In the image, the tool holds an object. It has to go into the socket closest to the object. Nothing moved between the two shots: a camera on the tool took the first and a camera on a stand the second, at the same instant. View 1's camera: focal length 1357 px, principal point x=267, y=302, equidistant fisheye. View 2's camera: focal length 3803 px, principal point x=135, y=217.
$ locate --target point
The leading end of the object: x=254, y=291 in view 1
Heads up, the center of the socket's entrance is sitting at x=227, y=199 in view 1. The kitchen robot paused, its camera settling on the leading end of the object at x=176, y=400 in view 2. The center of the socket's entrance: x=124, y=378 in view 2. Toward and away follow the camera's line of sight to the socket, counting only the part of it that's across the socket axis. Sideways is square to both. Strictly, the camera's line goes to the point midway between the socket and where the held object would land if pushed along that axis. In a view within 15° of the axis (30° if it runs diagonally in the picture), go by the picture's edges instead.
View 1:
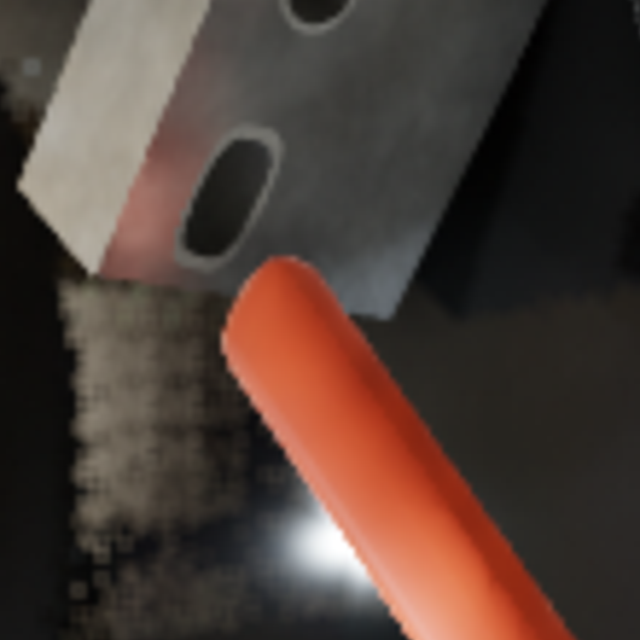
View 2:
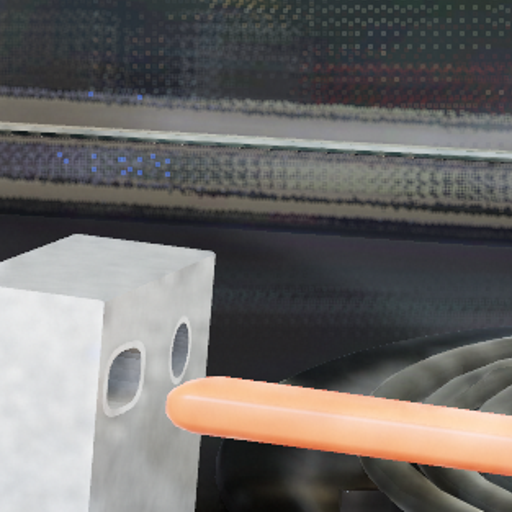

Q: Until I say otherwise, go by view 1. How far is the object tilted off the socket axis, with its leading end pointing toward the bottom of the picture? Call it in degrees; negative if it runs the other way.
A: -8

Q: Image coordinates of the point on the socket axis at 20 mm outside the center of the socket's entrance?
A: x=305, y=271

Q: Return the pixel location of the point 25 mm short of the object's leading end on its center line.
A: x=342, y=420

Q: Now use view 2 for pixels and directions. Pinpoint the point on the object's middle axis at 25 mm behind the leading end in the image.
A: x=313, y=419

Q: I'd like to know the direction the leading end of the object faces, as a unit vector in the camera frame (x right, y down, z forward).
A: [-0.90, -0.10, 0.43]

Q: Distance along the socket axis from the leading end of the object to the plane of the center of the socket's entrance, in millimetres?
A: 11.8 mm

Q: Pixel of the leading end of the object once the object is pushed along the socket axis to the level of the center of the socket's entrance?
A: x=109, y=391

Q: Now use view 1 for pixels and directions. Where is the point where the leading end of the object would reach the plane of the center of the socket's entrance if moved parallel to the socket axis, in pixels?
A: x=211, y=248

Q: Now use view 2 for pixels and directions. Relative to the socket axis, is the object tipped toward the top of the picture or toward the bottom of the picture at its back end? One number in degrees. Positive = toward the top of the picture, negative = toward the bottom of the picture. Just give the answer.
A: 0

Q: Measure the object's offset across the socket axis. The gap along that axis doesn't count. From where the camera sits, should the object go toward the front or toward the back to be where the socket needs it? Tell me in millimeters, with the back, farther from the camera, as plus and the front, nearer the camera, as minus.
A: +7.1 mm

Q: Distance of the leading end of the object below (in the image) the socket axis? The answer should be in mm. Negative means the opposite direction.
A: 2.5
